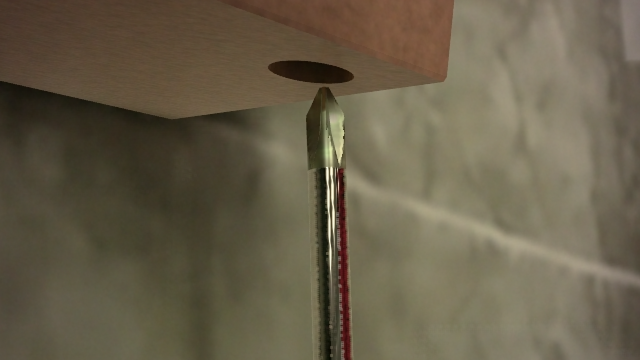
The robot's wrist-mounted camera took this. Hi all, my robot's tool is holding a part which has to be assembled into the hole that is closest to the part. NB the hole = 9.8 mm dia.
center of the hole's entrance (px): [311, 72]
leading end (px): [324, 87]
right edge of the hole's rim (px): [354, 77]
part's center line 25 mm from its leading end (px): [331, 307]
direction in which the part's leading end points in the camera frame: [-0.03, -0.99, 0.16]
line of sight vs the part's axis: 73.8°
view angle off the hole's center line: 76.2°
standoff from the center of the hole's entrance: 1.1 mm
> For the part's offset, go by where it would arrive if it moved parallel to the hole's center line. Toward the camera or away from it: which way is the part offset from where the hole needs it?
Away
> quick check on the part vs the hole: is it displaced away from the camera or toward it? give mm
away from the camera, 1.9 mm
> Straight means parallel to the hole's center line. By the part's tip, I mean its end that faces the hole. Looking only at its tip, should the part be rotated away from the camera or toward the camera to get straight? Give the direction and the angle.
Toward the camera, 3.6°
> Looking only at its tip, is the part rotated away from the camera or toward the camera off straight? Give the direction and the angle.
Away from the camera, 3.6°
